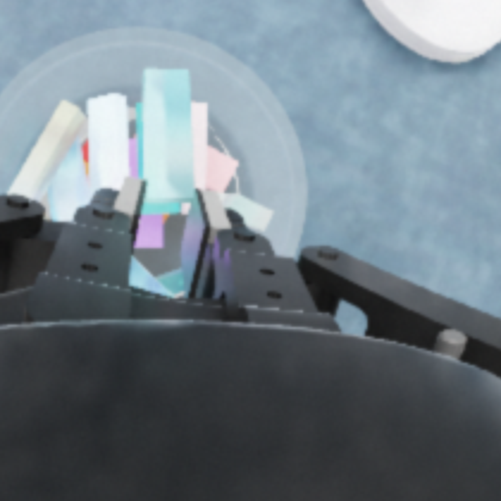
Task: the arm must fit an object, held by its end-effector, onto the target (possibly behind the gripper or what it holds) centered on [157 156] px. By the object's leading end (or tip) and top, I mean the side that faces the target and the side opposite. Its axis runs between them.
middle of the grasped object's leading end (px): [165, 138]
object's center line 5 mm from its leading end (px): [167, 133]
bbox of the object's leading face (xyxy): [142, 77, 191, 203]
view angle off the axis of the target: 8 deg
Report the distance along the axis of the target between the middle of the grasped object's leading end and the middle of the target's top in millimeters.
Can't tell exactly from nearly end-on: roughly 17 to 38 mm. A side view would help.
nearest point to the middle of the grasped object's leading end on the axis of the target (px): [162, 144]
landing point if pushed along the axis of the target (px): [160, 151]
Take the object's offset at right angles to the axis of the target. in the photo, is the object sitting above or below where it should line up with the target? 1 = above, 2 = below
1
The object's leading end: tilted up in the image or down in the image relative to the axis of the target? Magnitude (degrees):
Can't tell exactly from this view: somewhere between 7 deg up and 22 deg down. A closer look or another angle would help.
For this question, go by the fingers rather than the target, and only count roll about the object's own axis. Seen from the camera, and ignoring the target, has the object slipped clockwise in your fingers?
No
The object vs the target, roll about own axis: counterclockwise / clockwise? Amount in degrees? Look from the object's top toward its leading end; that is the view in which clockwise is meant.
2 deg clockwise
